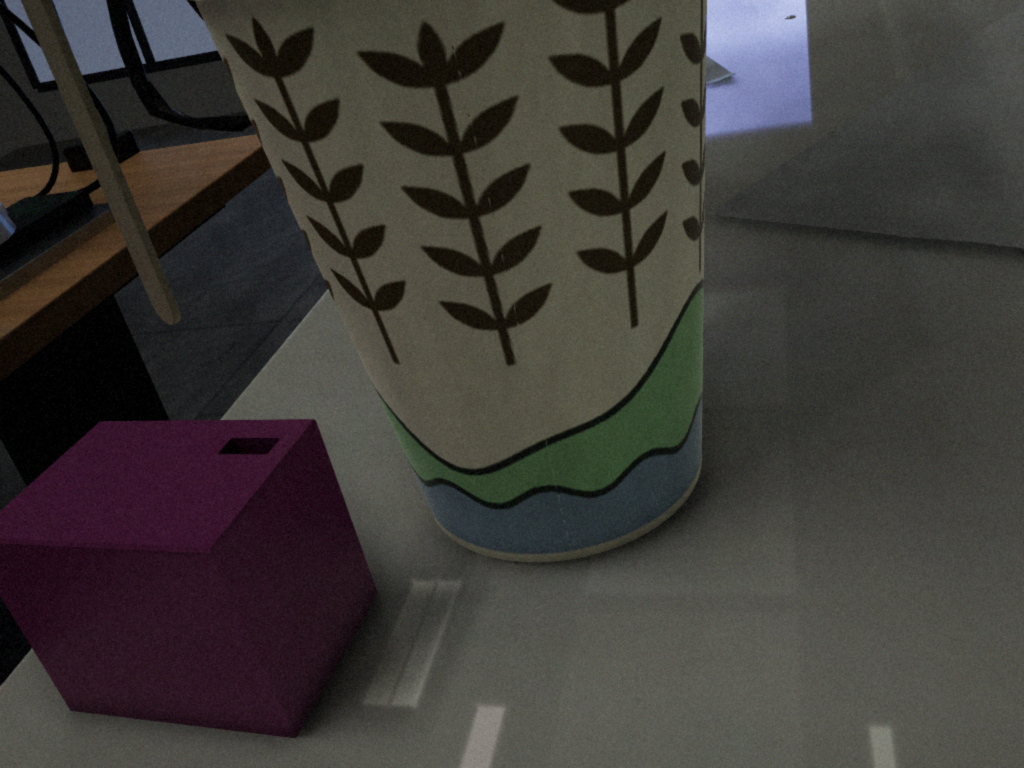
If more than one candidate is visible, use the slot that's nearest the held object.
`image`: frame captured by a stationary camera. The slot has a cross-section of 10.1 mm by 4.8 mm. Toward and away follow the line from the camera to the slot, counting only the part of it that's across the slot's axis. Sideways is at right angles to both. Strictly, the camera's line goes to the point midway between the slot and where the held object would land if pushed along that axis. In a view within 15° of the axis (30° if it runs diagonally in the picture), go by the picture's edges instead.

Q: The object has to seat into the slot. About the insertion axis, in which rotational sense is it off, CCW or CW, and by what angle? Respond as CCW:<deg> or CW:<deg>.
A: CW:25.9
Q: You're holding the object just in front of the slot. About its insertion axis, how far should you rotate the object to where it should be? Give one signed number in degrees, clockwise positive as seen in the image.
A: -25.9°
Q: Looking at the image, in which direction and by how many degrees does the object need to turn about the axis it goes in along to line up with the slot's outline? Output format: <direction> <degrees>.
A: counterclockwise 25.9
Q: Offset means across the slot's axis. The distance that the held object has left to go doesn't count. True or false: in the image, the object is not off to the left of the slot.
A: False
